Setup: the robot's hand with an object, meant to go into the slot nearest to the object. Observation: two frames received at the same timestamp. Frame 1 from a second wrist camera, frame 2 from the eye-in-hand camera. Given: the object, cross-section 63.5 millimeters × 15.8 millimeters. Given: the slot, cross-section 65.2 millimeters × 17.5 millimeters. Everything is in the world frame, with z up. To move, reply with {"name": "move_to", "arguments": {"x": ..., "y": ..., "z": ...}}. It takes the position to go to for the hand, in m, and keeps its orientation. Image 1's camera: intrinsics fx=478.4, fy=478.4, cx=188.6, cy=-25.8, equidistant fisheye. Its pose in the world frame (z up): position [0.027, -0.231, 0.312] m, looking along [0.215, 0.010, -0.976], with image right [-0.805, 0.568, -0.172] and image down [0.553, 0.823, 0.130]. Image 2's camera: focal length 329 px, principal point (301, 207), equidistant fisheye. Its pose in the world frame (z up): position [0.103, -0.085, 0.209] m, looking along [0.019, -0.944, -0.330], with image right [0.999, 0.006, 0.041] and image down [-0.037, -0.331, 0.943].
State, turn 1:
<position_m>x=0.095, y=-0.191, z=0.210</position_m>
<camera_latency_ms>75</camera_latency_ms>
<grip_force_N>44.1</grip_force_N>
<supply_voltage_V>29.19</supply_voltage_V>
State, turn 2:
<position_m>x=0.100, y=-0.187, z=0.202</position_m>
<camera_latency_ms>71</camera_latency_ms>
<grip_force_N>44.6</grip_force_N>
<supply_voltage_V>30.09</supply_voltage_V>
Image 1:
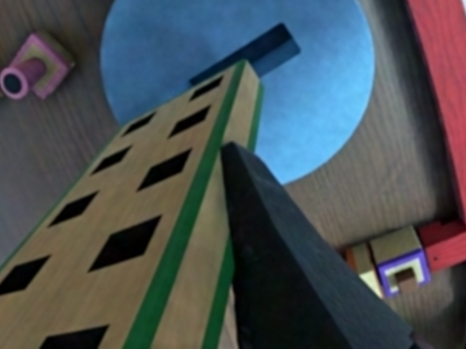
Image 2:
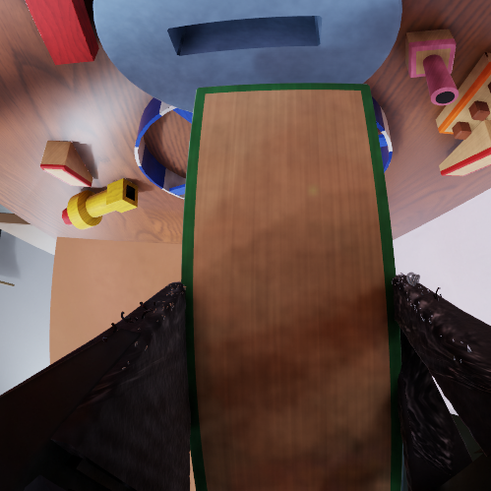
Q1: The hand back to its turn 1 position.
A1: {"name": "move_to", "arguments": {"x": 0.095, "y": -0.191, "z": 0.210}}
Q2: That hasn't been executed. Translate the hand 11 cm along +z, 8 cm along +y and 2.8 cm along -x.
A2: {"name": "move_to", "arguments": {"x": 0.072, "y": -0.107, "z": 0.312}}
